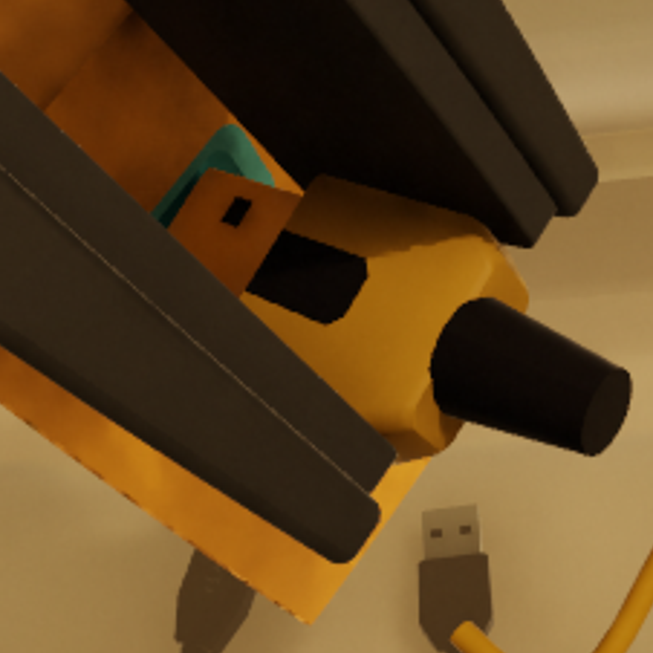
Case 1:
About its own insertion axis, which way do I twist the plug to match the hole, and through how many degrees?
Clockwise, through 7 degrees.
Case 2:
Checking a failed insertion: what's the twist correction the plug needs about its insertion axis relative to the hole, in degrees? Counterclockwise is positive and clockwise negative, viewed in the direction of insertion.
-7°
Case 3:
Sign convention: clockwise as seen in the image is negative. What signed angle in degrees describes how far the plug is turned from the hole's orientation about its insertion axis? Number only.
7
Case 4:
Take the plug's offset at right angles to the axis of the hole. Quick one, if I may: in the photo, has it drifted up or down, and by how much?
Up, 1 mm
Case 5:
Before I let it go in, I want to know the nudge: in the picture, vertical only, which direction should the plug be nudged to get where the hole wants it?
Down
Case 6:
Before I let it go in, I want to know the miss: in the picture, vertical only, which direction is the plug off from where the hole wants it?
Up
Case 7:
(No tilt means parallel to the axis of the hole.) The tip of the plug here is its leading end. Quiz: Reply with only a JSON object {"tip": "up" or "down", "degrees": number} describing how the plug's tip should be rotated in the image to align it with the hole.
{"tip": "up", "degrees": 3}
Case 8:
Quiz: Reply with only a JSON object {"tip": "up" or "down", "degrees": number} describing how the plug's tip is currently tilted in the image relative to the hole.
{"tip": "down", "degrees": 3}
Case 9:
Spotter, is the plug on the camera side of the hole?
Yes
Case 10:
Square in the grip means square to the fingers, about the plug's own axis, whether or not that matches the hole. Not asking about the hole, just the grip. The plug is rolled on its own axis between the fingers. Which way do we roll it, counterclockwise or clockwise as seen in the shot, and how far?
Clockwise, 6°
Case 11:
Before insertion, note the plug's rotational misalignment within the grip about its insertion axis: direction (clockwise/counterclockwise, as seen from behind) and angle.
Counterclockwise, 6°
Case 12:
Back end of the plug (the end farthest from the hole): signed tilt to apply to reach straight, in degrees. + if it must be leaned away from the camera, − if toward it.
9°
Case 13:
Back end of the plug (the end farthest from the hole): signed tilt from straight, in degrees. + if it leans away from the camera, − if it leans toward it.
-9°
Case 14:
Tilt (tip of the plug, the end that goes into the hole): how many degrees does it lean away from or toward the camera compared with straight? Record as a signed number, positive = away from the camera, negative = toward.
9°
